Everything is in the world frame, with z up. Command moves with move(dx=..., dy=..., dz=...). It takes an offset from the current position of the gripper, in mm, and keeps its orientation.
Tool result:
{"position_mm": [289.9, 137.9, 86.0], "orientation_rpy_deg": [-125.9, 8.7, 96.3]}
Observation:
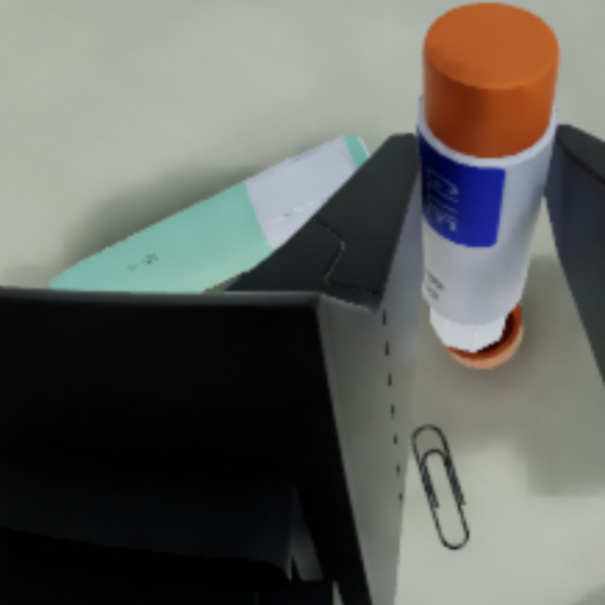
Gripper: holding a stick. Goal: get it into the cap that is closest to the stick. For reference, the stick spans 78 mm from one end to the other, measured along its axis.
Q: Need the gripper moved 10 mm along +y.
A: move(dx=0.0, dy=10.0, dz=0.0)
